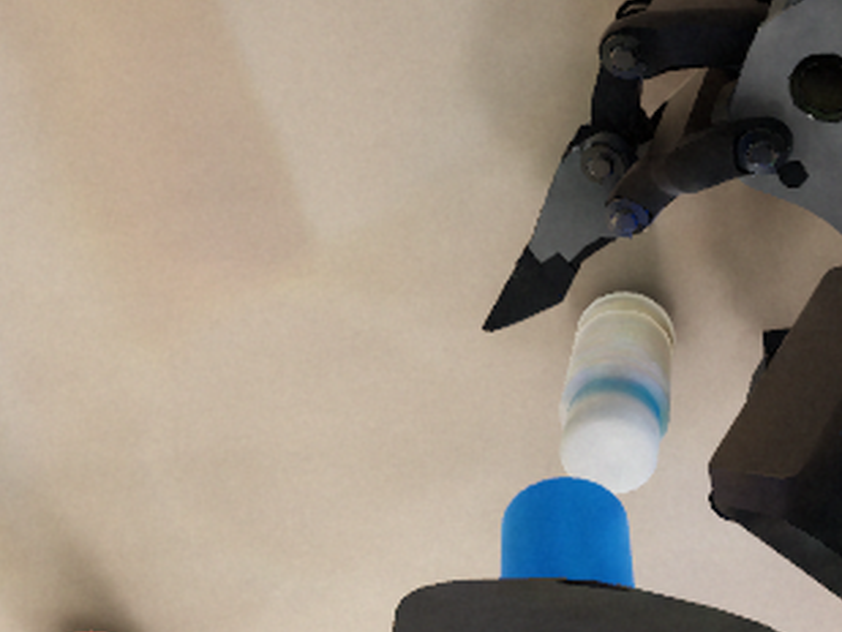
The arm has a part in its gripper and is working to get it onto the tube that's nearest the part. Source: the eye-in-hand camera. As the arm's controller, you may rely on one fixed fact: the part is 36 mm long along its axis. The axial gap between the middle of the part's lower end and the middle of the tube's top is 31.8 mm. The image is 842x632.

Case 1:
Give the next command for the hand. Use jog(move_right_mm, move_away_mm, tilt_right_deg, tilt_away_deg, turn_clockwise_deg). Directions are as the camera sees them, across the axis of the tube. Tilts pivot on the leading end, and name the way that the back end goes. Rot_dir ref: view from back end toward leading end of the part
jog(6.3, 3.6, -8, -1, 0)
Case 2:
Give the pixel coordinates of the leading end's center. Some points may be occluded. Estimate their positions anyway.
(564, 526)
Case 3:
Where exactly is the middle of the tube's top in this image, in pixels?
(608, 456)
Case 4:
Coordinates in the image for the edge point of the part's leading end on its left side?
(501, 522)
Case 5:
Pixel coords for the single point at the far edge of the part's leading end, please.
(557, 573)
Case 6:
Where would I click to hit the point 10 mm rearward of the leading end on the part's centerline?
(566, 561)
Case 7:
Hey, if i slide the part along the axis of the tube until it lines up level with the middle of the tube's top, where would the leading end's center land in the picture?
(581, 438)
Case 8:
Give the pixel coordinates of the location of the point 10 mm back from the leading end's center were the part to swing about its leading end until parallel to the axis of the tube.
(558, 559)
